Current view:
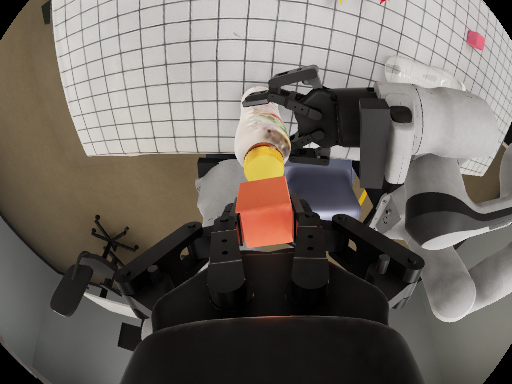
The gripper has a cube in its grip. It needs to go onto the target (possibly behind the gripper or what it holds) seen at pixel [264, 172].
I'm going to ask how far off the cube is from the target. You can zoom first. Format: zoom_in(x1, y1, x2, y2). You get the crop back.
zoom_in(190, 110, 330, 250)
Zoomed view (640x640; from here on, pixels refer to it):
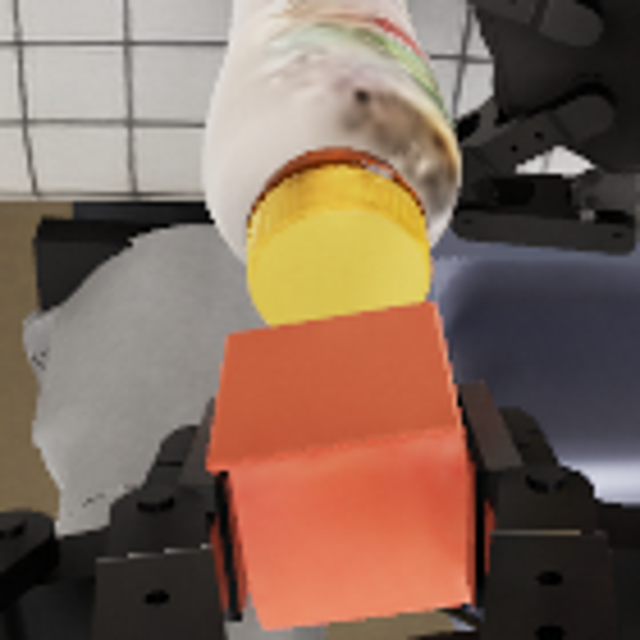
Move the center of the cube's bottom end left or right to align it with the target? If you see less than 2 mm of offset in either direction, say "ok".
ok
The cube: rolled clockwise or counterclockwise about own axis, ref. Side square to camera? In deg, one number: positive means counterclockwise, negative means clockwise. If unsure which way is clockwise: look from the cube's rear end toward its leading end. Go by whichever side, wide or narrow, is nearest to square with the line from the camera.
8
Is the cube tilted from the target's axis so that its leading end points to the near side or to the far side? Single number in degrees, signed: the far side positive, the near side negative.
9
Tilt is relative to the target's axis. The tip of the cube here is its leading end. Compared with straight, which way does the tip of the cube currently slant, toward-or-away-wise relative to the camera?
Away from the camera
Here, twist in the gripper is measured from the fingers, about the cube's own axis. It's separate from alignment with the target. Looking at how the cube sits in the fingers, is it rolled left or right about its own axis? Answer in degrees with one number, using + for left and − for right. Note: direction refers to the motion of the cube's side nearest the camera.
7
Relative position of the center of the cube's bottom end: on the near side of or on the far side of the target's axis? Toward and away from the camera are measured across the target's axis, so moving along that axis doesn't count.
near side
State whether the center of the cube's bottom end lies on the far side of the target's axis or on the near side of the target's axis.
near side
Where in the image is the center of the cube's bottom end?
[347, 400]
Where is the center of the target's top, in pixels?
[339, 284]
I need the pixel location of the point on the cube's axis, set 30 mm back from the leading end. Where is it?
[352, 518]
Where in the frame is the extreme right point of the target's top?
[430, 278]
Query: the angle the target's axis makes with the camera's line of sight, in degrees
38 deg
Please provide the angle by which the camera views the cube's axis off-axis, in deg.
36 deg
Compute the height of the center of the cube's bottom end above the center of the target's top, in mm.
37.4 mm
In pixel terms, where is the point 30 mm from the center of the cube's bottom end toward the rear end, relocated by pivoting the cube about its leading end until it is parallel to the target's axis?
[355, 539]
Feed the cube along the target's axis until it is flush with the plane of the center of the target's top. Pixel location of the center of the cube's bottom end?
[338, 270]
